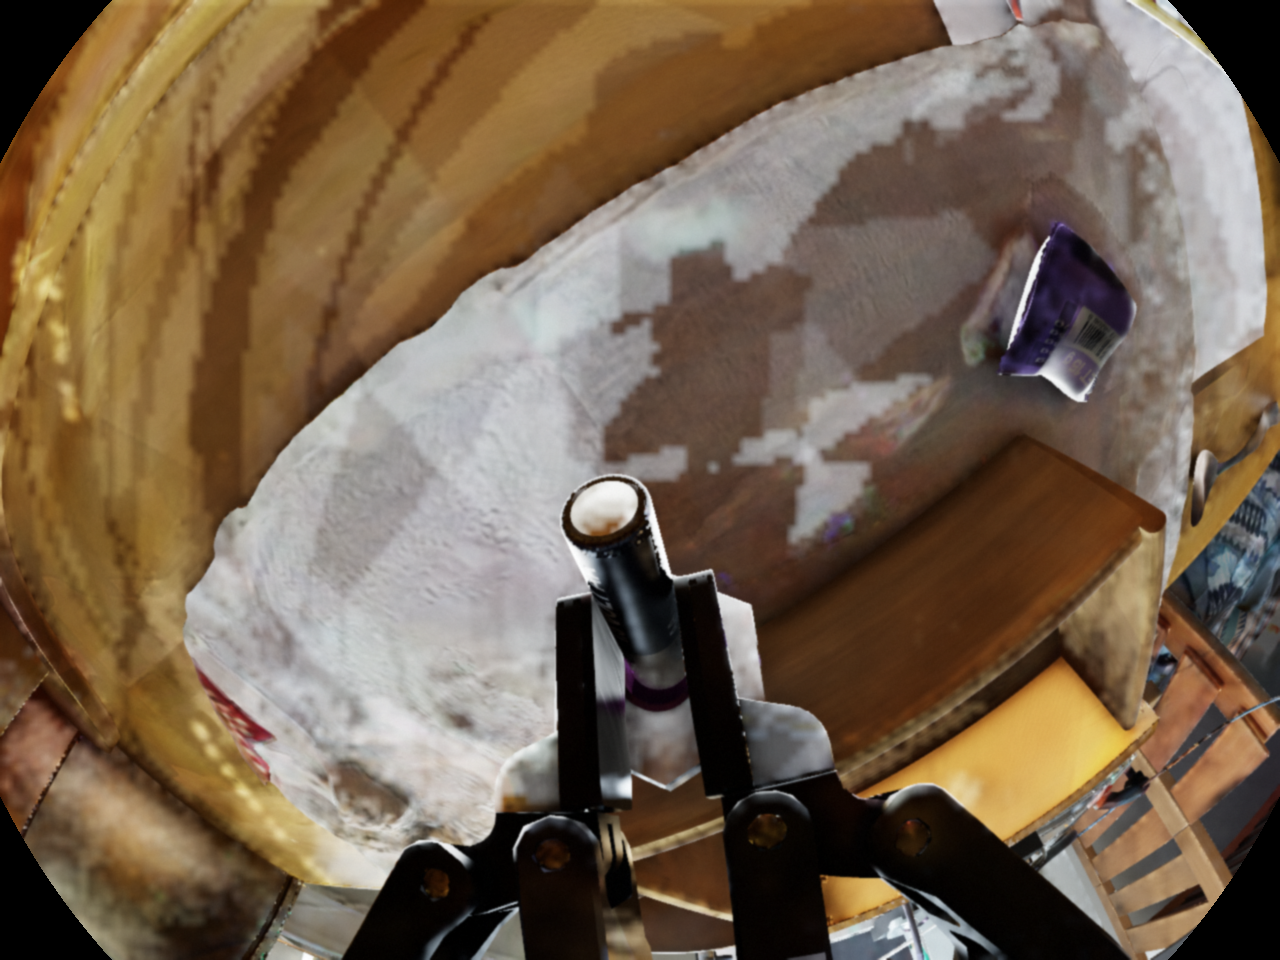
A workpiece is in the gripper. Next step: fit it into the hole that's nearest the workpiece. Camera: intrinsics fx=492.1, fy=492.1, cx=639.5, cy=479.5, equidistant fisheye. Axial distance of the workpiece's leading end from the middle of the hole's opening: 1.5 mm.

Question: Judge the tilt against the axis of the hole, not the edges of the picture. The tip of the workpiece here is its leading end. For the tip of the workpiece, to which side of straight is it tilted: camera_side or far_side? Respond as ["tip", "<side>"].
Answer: ["tip", "camera_side"]
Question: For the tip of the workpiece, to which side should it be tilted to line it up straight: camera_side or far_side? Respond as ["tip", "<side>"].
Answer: ["tip", "far_side"]
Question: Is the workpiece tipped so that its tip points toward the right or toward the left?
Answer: Its tip points toward the right.
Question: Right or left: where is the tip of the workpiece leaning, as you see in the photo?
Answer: right
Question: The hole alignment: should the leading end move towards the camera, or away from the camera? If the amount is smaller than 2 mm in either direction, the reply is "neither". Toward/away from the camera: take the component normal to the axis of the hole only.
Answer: neither
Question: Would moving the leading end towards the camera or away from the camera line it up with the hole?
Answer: towards
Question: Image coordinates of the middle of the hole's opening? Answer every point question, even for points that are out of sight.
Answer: (656, 669)
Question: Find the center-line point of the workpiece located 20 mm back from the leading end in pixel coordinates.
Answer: (647, 616)
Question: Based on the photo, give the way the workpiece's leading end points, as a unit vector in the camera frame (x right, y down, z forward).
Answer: [0.17, 0.72, 0.68]
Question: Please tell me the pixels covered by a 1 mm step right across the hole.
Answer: 4.6
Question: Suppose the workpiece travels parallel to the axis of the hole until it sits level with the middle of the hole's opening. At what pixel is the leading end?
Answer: (662, 664)
